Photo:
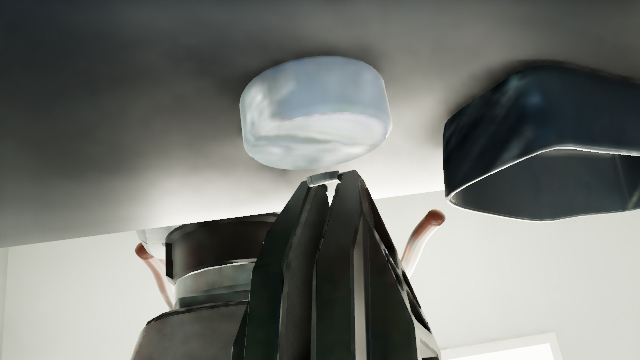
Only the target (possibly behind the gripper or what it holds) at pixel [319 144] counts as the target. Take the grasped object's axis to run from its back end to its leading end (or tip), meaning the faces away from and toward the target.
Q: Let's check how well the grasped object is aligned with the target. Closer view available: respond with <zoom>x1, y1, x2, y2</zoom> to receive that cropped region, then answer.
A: <zoom>230, 40, 480, 290</zoom>
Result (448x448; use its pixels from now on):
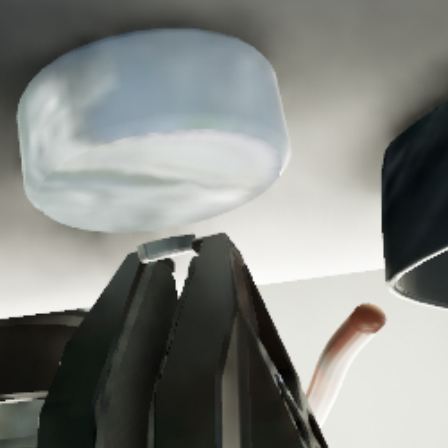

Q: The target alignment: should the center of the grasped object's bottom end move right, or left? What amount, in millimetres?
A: Right, 0.4 mm

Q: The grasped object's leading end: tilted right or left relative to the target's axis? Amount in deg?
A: Left, 7°

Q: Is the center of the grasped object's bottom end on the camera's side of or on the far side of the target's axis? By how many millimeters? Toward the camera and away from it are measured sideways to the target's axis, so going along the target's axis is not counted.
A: Camera's side, 0.4 mm

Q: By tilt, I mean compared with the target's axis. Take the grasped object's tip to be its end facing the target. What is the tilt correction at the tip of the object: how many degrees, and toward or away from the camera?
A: 17° away from the camera
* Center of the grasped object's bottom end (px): (165, 240)
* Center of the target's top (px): (160, 187)
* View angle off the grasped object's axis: 88°
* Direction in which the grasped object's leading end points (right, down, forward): [-0.27, -0.96, 0.03]
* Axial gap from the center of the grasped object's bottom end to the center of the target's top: 7.8 mm
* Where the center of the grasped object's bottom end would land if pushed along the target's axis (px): (157, 186)
